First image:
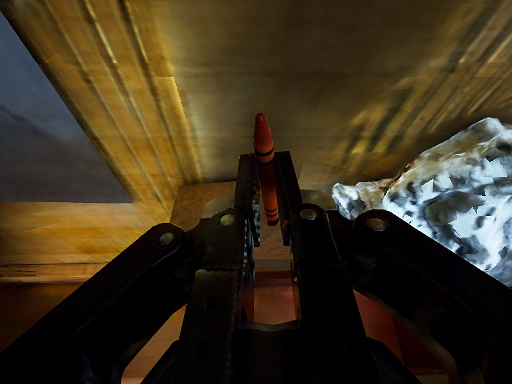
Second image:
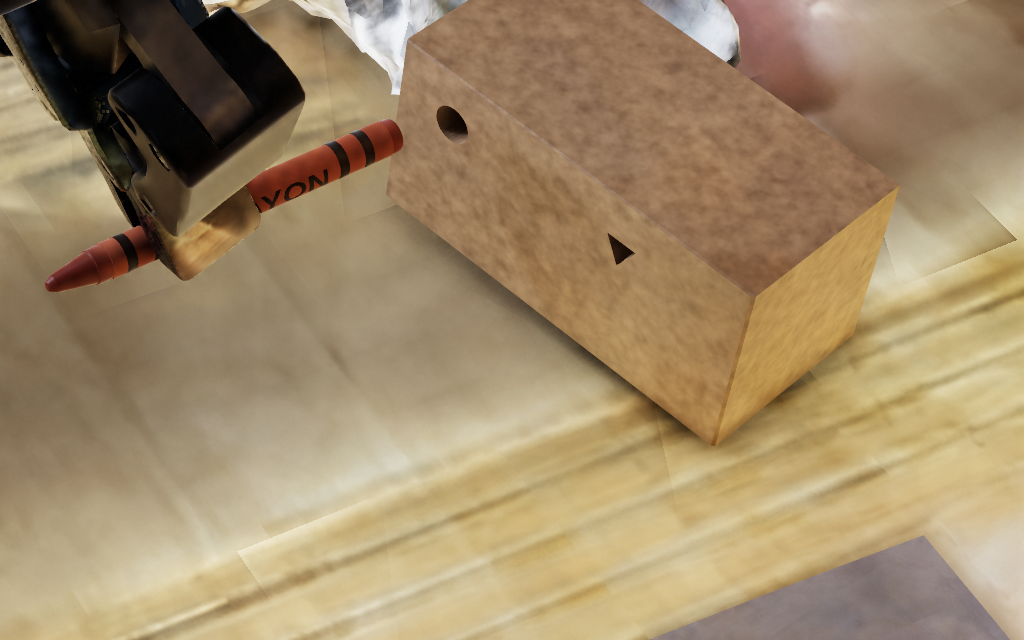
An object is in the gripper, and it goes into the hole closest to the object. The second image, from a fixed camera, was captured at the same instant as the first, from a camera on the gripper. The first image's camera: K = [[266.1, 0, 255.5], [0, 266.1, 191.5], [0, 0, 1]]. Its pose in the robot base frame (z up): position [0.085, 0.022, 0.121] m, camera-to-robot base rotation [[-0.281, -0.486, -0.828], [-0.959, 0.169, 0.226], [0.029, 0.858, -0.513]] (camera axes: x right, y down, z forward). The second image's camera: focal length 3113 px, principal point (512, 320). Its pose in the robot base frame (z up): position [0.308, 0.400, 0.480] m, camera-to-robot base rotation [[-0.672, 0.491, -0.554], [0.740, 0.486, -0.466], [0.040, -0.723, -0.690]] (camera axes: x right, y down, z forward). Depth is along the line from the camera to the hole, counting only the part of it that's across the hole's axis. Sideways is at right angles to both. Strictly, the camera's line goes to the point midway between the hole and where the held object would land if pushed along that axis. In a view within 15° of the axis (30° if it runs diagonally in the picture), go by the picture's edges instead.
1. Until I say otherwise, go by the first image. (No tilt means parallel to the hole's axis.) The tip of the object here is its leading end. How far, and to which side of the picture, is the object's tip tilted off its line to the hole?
9° to the left
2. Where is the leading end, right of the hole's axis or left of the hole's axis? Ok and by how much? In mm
Right, 1.1 mm
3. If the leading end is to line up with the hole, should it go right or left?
Left
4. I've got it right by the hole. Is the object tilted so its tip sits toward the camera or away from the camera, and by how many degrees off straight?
Tip away from the camera, 5°
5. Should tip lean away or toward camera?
toward
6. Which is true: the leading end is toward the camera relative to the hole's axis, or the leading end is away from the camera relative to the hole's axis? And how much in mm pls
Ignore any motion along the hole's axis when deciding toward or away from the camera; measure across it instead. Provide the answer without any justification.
Toward, 5.3 mm
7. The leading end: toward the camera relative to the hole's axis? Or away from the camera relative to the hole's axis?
Toward
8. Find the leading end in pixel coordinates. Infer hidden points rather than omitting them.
(271, 216)
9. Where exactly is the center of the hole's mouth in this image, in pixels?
(272, 220)
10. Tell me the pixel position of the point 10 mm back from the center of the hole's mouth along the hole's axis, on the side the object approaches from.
(268, 214)
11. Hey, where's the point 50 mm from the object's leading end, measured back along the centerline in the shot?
(266, 171)
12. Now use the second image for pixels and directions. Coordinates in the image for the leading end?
(394, 134)
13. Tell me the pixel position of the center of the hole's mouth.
(452, 124)
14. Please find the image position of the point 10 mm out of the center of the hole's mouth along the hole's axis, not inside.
(420, 146)
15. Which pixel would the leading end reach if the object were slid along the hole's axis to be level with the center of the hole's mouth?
(442, 102)
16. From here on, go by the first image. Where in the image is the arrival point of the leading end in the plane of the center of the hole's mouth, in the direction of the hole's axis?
(277, 225)
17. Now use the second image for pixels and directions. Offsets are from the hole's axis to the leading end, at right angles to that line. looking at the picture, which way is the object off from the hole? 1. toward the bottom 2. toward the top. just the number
2
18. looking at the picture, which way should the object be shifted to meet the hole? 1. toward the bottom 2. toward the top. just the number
1
